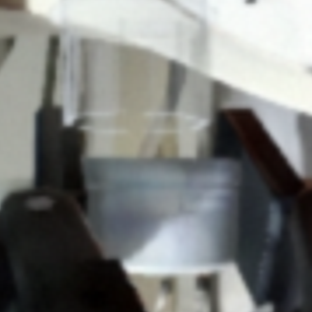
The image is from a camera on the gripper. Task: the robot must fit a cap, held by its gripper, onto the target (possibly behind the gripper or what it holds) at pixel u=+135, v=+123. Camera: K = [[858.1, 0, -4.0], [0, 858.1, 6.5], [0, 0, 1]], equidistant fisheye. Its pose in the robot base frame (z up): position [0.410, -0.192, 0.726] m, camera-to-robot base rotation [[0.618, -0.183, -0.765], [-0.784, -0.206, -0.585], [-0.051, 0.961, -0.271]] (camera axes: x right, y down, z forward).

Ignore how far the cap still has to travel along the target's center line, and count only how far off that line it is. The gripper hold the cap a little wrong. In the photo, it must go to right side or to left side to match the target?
Left side

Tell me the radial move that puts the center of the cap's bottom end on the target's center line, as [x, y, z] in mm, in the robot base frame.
[2.2, 8.1, 0.0]

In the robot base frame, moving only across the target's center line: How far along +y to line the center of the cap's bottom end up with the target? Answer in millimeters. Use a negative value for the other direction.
8

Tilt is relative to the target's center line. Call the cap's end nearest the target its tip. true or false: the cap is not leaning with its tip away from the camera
true

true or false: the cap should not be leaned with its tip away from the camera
false

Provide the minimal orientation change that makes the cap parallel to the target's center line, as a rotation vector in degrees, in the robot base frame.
[-3, 3, 0]

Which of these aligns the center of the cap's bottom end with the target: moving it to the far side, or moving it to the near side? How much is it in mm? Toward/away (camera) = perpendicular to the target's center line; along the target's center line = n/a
Can't tell exactly from this view: somewhere between 19 mm to the near side and 1 mm to the near side. A closer look or another angle would help.

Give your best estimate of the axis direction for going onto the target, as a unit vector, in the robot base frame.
[0.00, 0.00, -1.00]

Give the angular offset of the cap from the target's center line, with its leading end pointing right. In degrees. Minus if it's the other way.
0
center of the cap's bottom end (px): [155, 159]
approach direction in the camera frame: [0.05, -0.96, 0.27]
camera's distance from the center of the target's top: 15.1 cm
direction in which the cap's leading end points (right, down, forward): [0.04, -0.98, 0.20]
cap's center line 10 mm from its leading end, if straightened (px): [154, 214]
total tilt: 4°
